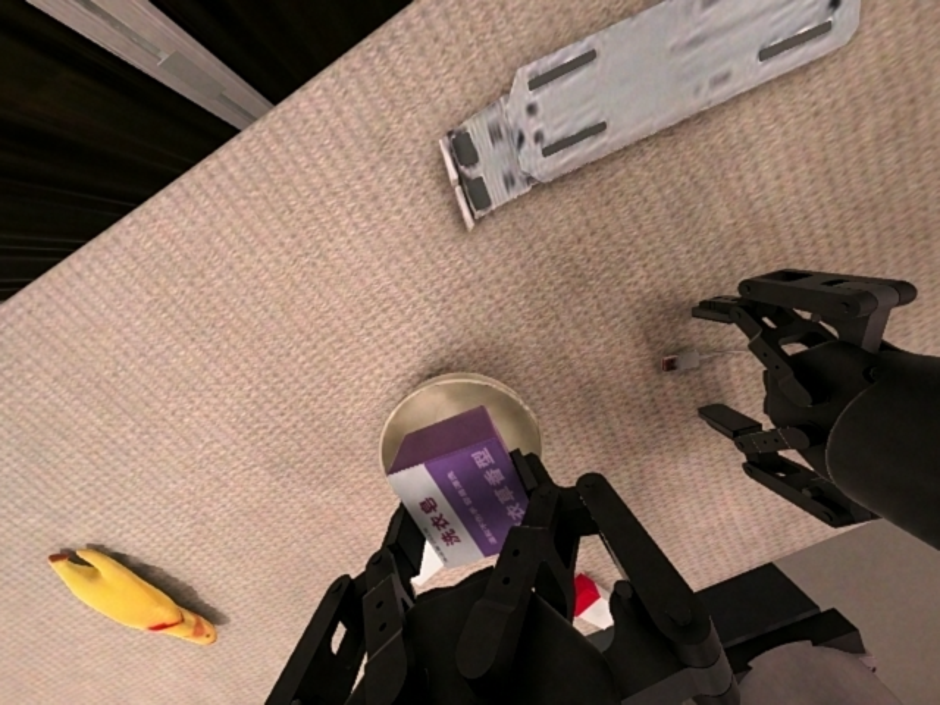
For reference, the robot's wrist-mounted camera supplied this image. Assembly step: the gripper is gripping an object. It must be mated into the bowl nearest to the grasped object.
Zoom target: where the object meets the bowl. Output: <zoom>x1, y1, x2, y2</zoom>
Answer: <zoom>300, 260, 620, 580</zoom>
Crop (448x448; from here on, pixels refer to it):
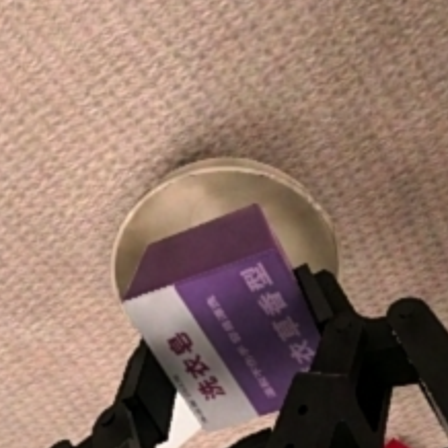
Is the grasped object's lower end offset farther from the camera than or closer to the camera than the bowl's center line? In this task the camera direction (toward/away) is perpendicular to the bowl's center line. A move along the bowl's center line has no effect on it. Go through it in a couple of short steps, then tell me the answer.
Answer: Leading end at (233, 280), bowl at (227, 275)
Gap along the axis ≈ 9.8 mm
Pushed straight in, it lands at (233, 268)
Its miss has a component of 7.4 px closer to the camera
Scale that way ≈ 1.68 px/mm
Offset = 7.4 / 1.68 = 4.4 mm
Answer: closer
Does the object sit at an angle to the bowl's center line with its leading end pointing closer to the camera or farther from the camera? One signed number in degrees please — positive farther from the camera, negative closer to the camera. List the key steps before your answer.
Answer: Leading end at (233, 280)
30 mm back along its center line: (230, 325)
If it were straight, that would be at (233, 325)
The difference has a component of 0.2 px closer to the camera
At about 1.98 px/mm, that's 0.2 / 1.98 = 0.1 mm
Its back end leans asin(0.1 / 30) = 0° that way
Answer: 0
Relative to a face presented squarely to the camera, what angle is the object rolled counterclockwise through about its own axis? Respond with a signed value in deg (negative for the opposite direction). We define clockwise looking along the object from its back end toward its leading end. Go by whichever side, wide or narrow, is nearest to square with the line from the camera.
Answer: +29
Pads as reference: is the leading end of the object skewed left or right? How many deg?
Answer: right, 2°
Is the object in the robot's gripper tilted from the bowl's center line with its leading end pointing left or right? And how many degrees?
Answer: right, 2°
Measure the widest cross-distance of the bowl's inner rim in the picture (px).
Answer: 223 px
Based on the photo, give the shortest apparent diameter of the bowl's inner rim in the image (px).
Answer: 193 px
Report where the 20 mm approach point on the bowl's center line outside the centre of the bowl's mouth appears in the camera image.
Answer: (226, 301)
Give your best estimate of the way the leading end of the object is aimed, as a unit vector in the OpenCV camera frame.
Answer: [0.02, -0.27, 0.96]
